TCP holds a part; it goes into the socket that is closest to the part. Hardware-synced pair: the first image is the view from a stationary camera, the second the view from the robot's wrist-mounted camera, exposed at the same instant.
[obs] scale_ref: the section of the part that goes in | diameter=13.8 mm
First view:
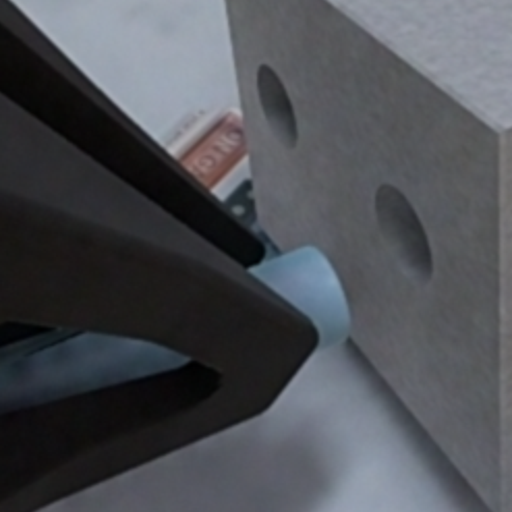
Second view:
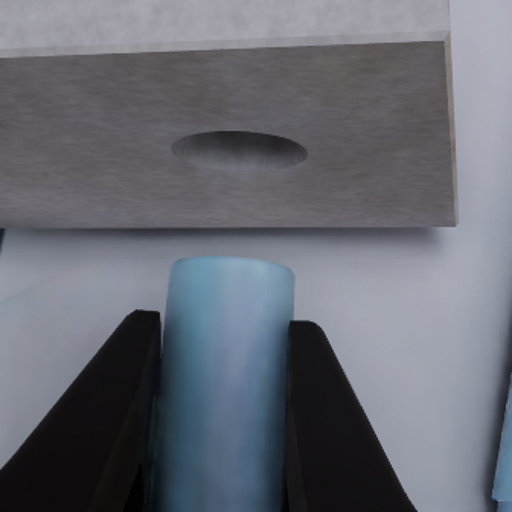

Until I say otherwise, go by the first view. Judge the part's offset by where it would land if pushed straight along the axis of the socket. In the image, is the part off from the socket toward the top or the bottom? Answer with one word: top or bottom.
bottom

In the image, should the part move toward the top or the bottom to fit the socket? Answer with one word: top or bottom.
top

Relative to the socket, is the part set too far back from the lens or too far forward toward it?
Too far back from the lens, 5 mm.

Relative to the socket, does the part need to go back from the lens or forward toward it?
Forward toward the lens, 5 mm.

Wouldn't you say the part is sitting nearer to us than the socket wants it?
No
